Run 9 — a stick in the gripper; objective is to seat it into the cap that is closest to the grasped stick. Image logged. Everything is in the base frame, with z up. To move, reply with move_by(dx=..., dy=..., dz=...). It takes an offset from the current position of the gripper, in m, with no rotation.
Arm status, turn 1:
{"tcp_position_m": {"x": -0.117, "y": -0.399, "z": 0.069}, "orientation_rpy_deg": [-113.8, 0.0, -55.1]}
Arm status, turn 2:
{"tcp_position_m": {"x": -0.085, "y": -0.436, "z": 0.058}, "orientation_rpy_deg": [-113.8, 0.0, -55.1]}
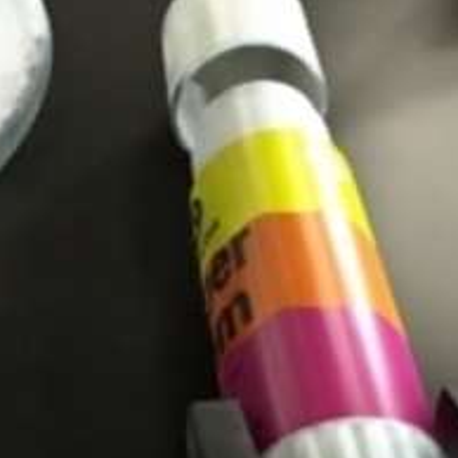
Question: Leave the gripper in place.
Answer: move_by(dx=0.000, dy=0.000, dz=0.000)
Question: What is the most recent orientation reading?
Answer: [-113.8, 0.0, -55.1]
